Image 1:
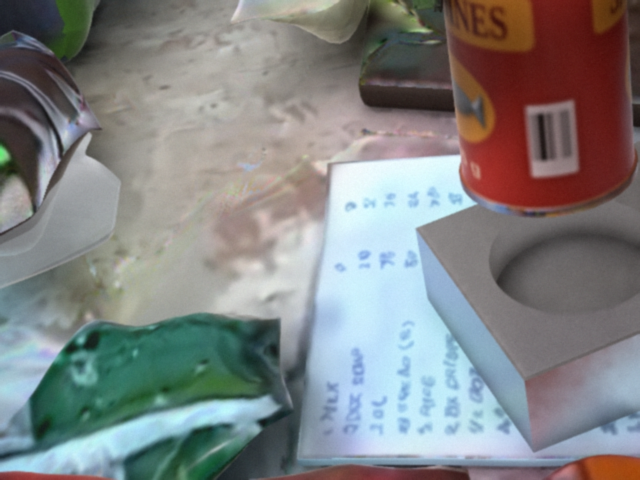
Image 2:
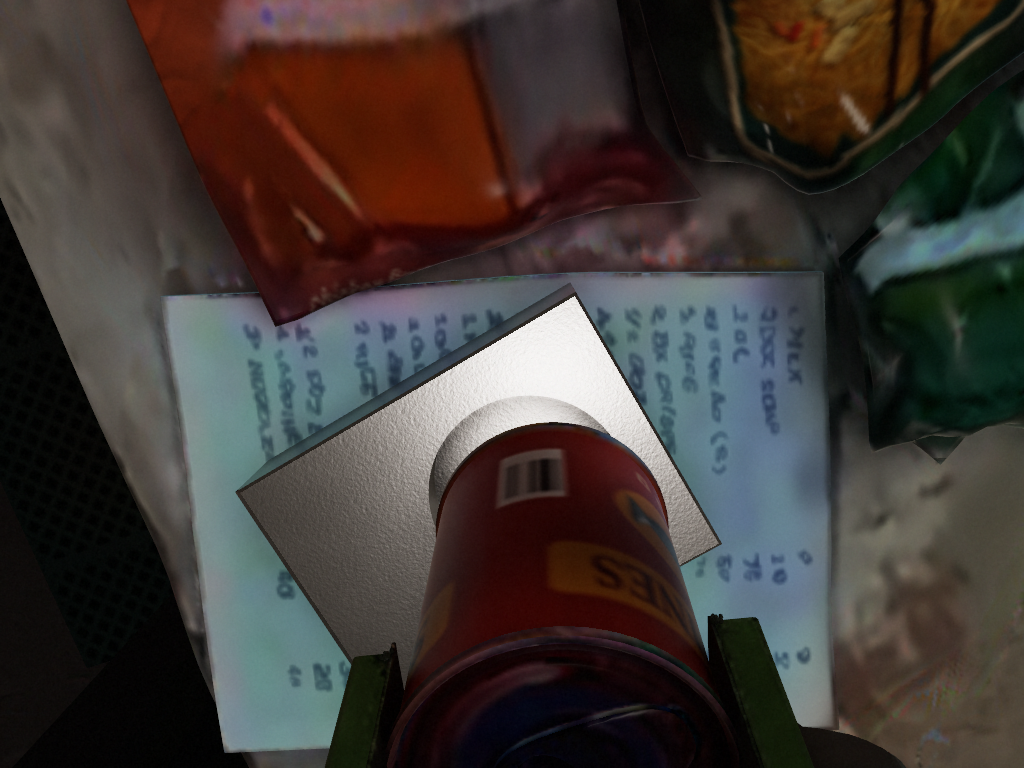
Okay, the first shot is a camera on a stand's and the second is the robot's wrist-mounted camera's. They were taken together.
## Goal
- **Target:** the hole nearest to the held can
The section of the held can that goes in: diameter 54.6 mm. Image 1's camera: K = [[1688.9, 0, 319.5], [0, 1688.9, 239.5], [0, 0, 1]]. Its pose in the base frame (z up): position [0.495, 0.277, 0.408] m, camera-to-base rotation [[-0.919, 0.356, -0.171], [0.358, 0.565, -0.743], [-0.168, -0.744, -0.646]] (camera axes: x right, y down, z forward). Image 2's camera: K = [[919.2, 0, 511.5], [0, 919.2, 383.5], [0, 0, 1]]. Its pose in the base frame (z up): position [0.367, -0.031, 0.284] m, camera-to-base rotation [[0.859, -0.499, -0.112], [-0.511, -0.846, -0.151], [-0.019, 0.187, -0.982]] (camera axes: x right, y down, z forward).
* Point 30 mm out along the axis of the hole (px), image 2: [528, 530]
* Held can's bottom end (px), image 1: [548, 170]
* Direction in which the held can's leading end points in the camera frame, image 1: [0.14, 0.83, 0.54]
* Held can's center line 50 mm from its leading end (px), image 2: [557, 654]
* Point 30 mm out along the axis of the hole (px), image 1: [568, 182]
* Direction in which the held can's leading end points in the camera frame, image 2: [0.02, -0.32, 0.95]

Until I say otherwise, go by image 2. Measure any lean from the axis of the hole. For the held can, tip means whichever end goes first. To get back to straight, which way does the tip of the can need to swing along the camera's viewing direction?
Away from the camera

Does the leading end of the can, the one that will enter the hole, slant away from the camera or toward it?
toward
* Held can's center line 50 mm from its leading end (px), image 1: [536, 24]

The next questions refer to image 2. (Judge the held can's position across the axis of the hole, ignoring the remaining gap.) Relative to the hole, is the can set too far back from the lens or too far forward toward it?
Too far forward toward the lens, 3.3 mm.

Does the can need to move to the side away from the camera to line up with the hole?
Yes
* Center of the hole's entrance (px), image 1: [575, 253]
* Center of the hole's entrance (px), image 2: [528, 493]
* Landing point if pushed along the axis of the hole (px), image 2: [548, 481]
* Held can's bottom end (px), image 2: [551, 528]
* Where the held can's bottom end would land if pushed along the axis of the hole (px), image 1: [557, 261]

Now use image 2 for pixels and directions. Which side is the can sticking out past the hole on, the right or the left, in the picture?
right
